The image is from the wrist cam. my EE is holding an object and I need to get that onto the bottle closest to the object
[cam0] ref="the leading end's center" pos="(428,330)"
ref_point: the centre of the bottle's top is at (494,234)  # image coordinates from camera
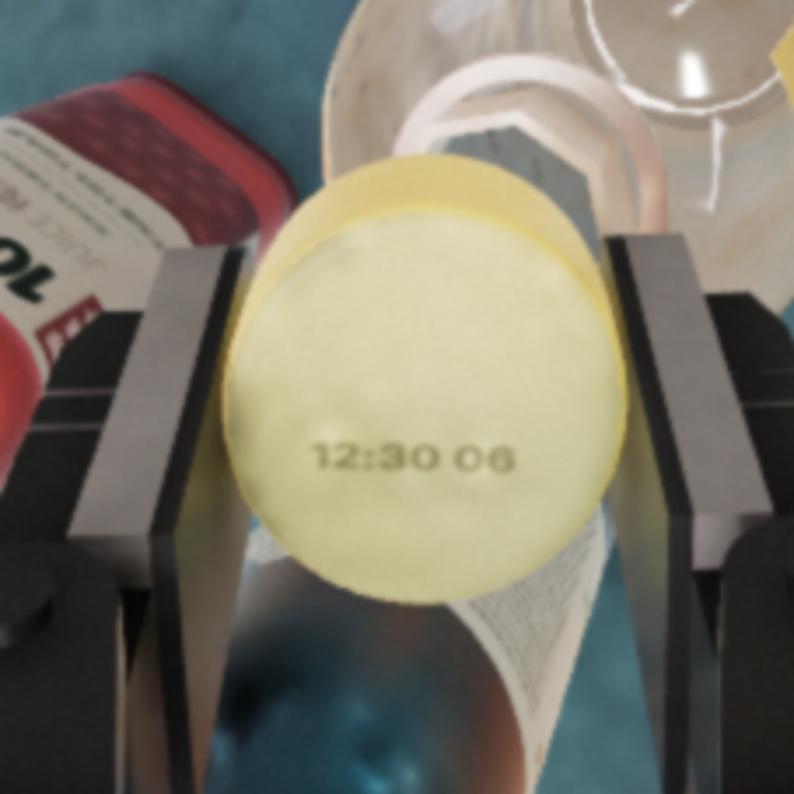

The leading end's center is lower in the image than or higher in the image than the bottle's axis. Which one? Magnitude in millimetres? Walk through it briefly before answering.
Leading end at (428,330), bottle at (494,234)
Gap along the axis ≈ 24.2 mm
Pushed straight on, it lands at (490,252)
Its miss has a component of 18.7 px down in the image
Scale that way ≈ 10.05 px/mm
Offset = 18.7 / 10.05 = 1.9 mm
Answer: 1.9 mm lower
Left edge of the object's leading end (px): (248,332)
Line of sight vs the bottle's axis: 19°
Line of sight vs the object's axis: 19°
